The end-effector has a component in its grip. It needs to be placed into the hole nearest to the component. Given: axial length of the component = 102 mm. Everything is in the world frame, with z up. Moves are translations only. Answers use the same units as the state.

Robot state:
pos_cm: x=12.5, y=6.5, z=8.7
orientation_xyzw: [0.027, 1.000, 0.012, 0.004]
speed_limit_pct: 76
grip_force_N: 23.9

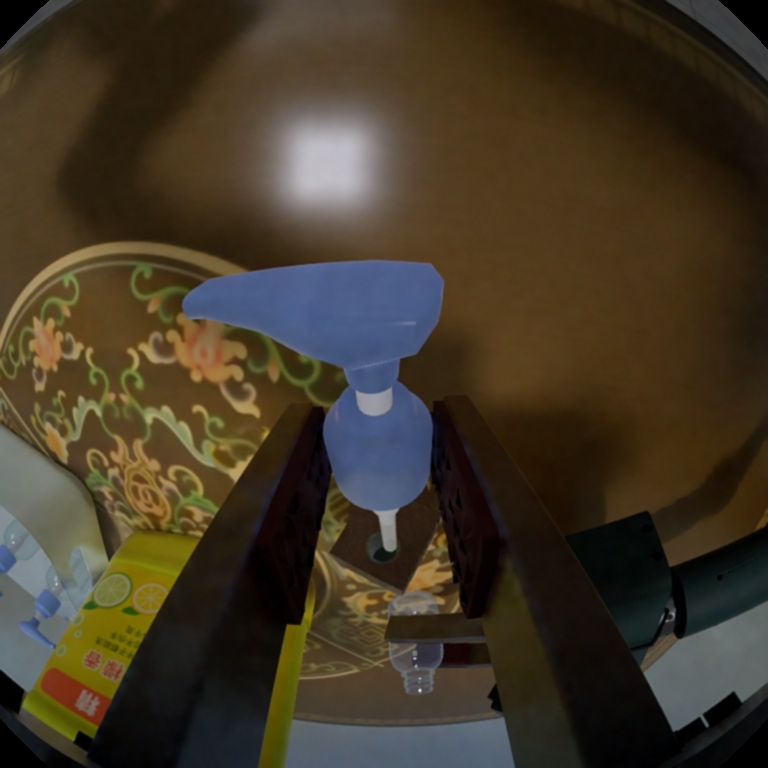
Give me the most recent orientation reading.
[0.027, 1.000, 0.012, 0.004]
